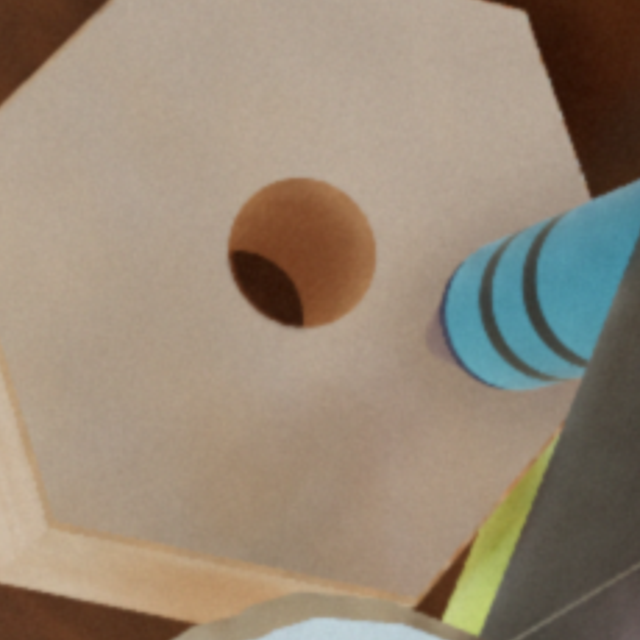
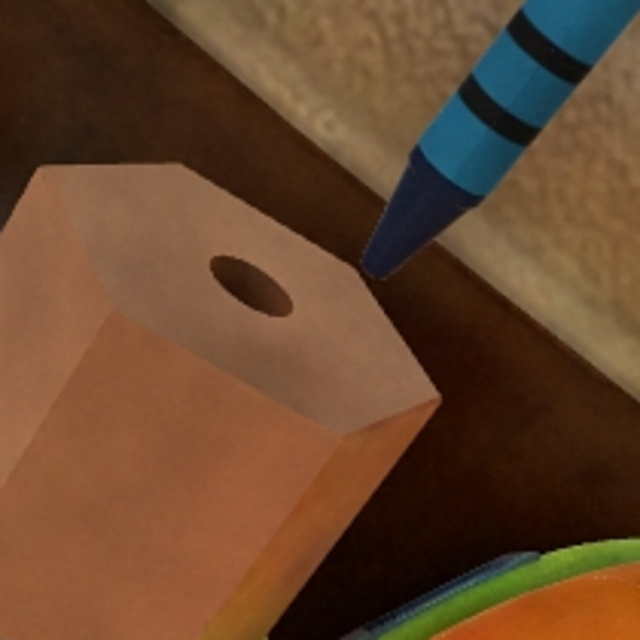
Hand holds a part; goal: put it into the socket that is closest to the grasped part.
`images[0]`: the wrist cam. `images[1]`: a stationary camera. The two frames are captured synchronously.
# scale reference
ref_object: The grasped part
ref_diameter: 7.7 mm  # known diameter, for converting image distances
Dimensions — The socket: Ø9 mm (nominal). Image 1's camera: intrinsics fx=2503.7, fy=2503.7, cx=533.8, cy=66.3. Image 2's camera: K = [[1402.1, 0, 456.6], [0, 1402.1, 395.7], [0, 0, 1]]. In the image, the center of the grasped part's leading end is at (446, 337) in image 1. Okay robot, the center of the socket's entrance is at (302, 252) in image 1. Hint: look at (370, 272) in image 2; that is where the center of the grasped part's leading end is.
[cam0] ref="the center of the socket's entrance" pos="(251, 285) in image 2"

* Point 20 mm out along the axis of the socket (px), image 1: (384, 170)
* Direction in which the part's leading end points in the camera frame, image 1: [-0.32, 0.20, 0.93]
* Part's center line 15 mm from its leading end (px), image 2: (472, 143)
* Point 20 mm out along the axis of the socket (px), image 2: (368, 108)
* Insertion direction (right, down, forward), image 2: [-0.56, 0.74, 0.37]
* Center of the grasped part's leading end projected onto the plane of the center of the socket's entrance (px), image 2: (317, 349)
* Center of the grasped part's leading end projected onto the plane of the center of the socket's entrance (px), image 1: (406, 364)
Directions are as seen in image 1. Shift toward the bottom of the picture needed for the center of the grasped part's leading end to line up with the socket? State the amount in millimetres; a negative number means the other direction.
-6.3
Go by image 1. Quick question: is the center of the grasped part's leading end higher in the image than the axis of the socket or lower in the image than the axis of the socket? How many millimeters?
6.3 mm lower
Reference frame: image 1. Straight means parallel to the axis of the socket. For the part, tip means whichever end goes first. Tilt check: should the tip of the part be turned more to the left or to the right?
right
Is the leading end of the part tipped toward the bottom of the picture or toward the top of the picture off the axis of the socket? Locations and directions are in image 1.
Up
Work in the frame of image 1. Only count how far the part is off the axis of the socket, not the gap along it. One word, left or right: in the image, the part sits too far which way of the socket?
right
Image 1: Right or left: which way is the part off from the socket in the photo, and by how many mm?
Right, 6.4 mm
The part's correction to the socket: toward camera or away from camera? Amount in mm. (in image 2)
Away from camera, 3.8 mm.
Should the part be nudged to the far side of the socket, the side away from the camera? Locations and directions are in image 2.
Yes
